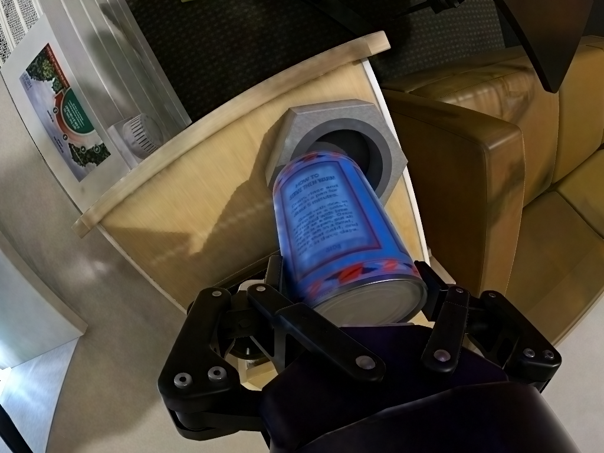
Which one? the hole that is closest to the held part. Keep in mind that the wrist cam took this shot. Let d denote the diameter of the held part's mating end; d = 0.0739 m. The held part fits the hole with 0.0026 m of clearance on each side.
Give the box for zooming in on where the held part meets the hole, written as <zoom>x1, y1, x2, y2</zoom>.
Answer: <zoom>120, 50, 470, 400</zoom>
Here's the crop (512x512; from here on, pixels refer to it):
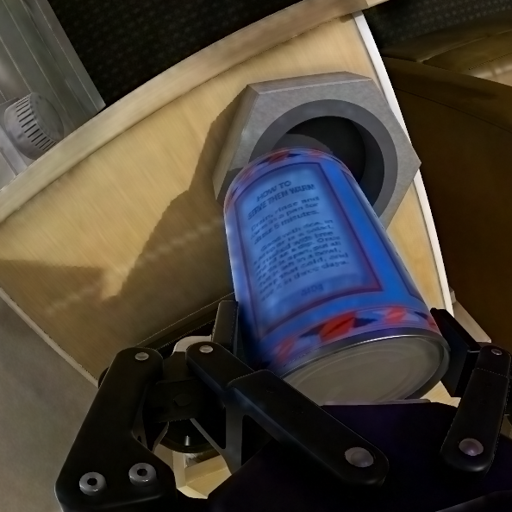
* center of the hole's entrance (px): (326, 179)
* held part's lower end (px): (291, 205)
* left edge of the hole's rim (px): (262, 183)
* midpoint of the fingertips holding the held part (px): (331, 314)
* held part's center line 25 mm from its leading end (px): (301, 235)
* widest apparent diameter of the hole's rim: 128 px
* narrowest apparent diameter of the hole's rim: 114 px
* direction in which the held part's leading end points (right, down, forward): [-0.17, -0.69, 0.70]
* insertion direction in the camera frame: [-0.18, -0.52, 0.84]
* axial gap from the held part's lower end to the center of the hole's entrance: 24.8 mm
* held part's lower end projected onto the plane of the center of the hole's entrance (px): (281, 189)
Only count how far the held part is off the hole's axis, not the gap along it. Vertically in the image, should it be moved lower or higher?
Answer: Higher
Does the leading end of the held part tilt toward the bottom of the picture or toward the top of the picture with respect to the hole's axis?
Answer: up
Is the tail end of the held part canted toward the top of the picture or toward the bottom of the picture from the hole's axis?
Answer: down
